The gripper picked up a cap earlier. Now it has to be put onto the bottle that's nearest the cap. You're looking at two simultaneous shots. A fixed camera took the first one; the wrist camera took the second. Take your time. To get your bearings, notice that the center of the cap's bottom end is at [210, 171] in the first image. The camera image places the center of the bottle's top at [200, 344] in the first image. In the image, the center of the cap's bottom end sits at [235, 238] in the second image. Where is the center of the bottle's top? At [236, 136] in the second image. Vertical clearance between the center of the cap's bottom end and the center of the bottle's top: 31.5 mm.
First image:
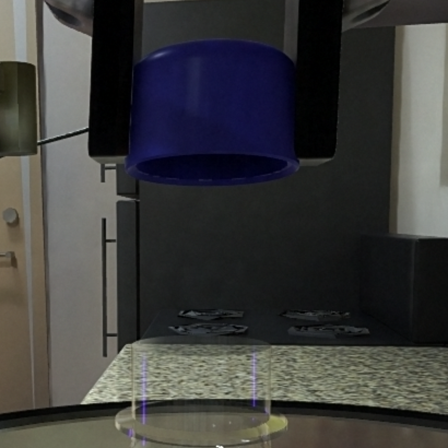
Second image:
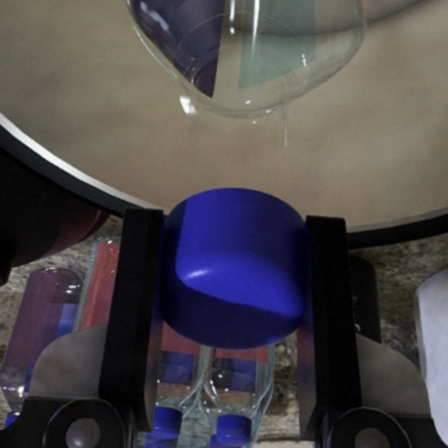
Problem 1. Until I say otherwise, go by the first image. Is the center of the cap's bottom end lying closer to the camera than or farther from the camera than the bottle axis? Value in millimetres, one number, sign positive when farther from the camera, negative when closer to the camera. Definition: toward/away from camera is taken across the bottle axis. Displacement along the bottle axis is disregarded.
2
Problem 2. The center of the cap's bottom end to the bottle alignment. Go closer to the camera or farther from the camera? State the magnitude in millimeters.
Closer, 2 mm
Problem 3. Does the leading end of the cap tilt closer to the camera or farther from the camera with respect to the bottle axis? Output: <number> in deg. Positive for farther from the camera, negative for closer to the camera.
-7.6
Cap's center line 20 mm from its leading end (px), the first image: [212, 61]
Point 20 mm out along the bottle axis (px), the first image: [200, 235]
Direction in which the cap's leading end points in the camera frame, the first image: [-0.02, 1.00, -0.01]
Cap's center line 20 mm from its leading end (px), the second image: [230, 317]
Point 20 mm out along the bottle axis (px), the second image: [230, 200]
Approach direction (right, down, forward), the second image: [0.07, -0.81, 0.58]
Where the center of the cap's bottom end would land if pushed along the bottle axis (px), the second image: [243, 131]
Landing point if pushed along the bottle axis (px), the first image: [209, 343]
